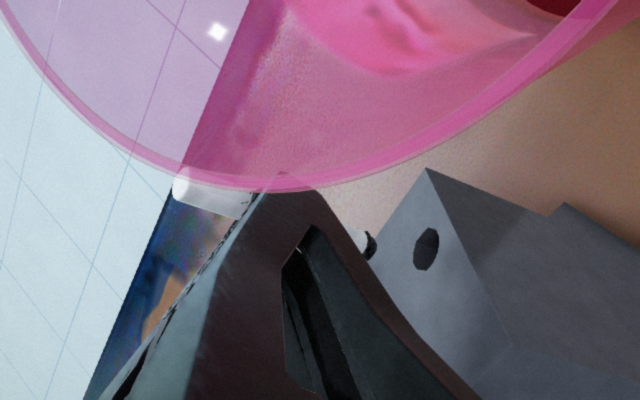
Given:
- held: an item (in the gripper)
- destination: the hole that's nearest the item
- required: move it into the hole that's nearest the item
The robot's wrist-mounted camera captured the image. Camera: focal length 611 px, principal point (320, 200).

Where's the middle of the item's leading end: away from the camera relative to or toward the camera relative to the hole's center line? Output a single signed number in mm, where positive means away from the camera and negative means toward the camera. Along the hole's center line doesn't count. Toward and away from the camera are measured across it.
-3.2
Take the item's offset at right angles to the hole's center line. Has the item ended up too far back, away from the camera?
No
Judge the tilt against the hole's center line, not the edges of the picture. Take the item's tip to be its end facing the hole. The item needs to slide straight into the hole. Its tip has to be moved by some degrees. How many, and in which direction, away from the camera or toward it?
16 degrees, toward the camera.
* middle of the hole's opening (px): (426, 249)
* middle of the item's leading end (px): (373, 249)
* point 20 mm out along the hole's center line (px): (358, 225)
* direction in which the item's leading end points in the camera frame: [0.74, 0.28, 0.61]
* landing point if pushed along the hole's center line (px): (427, 267)
